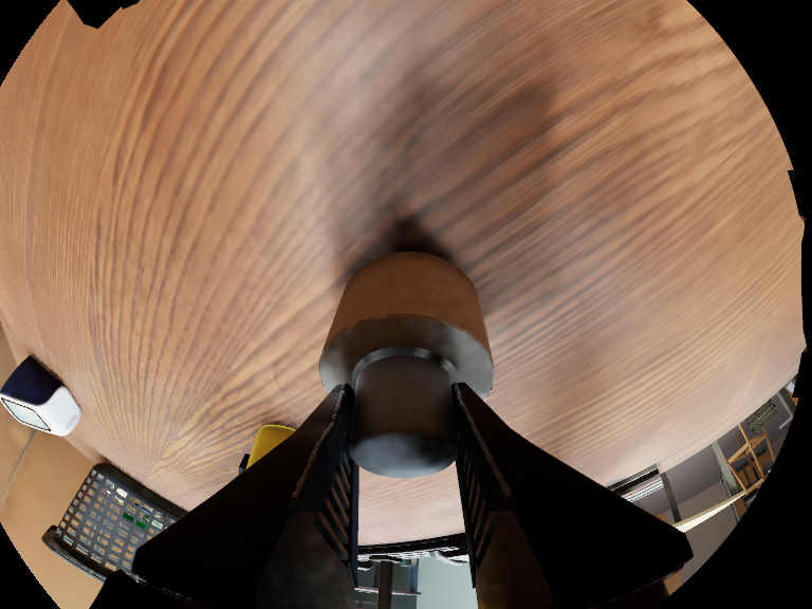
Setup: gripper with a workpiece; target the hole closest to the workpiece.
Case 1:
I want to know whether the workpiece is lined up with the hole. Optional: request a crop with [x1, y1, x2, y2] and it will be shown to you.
[320, 270, 550, 500]
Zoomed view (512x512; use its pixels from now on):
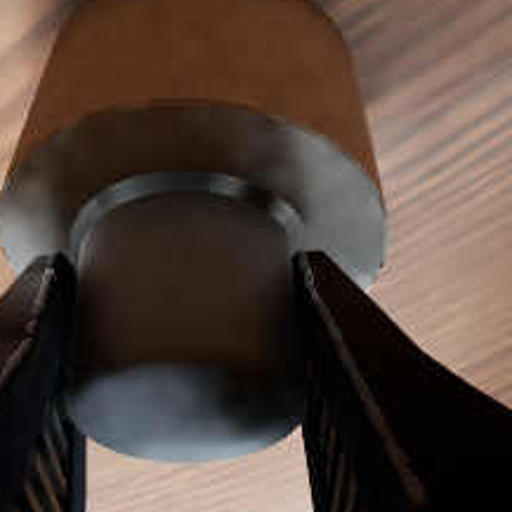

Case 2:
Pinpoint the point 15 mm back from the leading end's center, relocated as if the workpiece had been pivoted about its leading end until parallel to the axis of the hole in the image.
(180, 349)

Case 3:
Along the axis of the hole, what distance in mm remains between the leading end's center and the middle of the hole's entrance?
2 mm

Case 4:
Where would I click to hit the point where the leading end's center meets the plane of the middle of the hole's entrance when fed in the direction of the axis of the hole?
(187, 255)

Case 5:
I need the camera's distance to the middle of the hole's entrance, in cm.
10.9 cm

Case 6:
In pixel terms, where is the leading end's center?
(187, 265)

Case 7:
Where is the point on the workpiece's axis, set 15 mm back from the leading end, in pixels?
(187, 348)

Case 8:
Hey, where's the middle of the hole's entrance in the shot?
(190, 257)

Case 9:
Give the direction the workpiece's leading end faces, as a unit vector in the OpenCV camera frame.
[0.00, -0.58, 0.81]

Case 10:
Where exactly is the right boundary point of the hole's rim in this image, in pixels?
(310, 263)

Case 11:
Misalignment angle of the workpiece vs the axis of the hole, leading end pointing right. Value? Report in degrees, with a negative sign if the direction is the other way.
-3

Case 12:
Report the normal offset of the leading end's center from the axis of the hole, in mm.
0 mm
